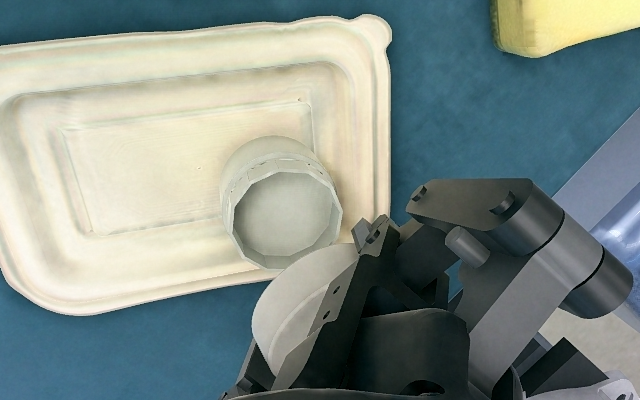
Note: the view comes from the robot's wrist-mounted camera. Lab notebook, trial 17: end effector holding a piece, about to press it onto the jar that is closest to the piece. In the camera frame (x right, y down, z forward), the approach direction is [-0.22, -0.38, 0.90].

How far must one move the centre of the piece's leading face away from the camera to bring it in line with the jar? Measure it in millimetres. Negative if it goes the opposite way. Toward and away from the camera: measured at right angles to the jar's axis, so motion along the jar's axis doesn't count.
-19.5
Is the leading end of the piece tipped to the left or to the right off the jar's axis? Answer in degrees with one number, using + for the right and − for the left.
-11.1
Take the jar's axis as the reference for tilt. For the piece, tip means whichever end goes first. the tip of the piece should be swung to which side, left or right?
right
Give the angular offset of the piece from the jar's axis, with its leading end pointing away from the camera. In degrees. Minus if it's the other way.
-18.4
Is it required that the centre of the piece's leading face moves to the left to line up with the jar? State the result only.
Yes
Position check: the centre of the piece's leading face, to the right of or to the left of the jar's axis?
Right
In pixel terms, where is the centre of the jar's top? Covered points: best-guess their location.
[287, 222]
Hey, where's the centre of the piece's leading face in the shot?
[318, 299]
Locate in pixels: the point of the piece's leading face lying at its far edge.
[328, 337]
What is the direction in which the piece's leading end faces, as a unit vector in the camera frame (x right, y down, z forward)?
[-0.48, -0.55, 0.69]
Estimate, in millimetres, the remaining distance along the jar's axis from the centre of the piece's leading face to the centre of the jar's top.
29.5 mm
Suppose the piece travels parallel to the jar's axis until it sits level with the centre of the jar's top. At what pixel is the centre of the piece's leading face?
[303, 260]
